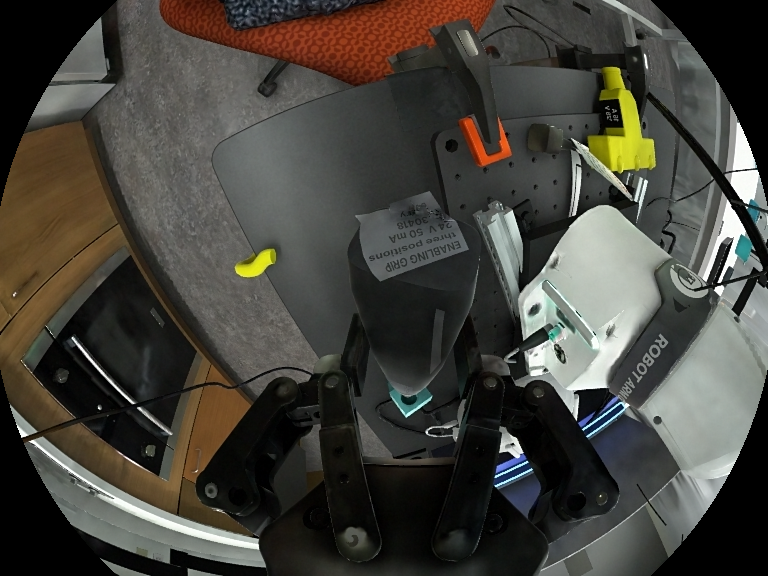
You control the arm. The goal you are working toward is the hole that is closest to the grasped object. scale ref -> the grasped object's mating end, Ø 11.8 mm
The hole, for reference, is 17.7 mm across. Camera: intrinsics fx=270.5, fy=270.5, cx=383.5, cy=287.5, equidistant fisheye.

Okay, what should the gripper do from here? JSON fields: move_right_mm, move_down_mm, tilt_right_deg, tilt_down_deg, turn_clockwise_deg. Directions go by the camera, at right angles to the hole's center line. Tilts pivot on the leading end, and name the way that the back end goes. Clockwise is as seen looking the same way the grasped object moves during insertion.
{"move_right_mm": 1.3, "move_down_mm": 2.7, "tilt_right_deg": -1, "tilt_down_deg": 1, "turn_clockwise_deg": 0}
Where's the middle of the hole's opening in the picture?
(408, 396)
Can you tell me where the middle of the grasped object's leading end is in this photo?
(407, 392)
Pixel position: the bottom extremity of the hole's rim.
(409, 405)
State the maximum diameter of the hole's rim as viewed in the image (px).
17
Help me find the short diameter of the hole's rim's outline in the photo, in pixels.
16
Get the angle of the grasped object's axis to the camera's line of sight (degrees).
13
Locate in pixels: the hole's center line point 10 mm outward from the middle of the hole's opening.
(409, 395)
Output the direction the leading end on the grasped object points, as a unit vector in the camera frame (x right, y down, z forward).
[0.06, 0.57, 0.82]
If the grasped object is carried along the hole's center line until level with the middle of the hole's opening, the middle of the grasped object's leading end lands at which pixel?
(407, 394)
